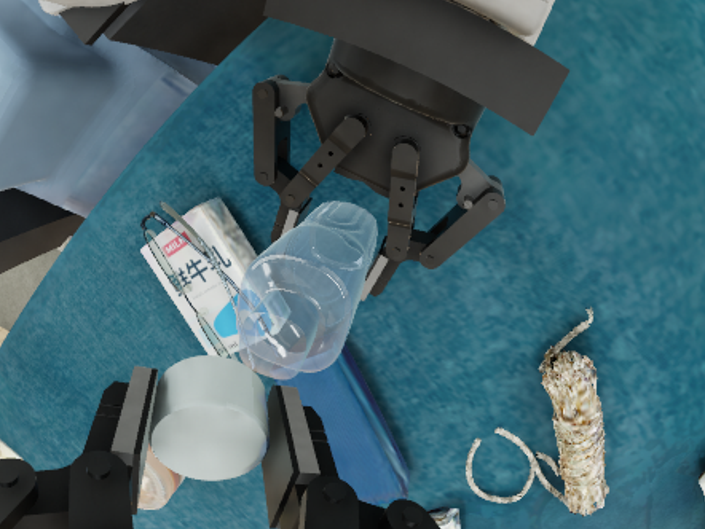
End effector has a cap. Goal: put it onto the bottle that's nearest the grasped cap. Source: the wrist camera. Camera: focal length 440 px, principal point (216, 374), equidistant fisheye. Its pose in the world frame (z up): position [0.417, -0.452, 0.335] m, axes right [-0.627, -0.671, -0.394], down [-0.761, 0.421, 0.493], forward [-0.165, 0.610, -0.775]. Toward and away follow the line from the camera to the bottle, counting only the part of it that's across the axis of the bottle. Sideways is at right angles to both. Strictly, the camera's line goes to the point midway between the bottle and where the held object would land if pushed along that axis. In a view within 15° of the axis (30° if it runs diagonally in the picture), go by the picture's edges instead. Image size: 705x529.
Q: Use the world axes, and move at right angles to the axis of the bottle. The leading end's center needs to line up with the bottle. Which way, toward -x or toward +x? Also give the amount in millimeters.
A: -x, 4.6 mm
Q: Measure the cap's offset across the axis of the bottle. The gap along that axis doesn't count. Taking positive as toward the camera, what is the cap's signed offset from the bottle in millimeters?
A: -3.7 mm
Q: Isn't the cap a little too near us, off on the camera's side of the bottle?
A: No
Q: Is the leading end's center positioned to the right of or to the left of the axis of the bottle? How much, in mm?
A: Left, 6.2 mm
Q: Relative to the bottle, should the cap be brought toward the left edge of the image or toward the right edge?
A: It should be brought toward the right edge.
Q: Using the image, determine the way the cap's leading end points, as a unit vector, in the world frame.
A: [0.37, 0.16, -0.92]
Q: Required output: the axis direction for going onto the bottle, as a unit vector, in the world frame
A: [0.00, 0.00, -1.00]
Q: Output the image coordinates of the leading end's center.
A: (210, 399)
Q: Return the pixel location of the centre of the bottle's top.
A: (271, 347)
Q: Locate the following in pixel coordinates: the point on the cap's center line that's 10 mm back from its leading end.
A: (209, 424)
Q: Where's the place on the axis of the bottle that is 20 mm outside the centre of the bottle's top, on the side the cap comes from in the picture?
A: (253, 374)
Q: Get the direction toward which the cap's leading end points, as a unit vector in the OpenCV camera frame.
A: [0.02, -0.67, 0.75]
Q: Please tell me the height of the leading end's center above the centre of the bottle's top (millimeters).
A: 38.0 mm
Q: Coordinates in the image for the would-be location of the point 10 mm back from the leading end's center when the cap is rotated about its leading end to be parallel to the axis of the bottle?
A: (196, 418)
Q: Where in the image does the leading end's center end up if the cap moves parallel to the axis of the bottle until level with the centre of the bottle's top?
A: (252, 344)
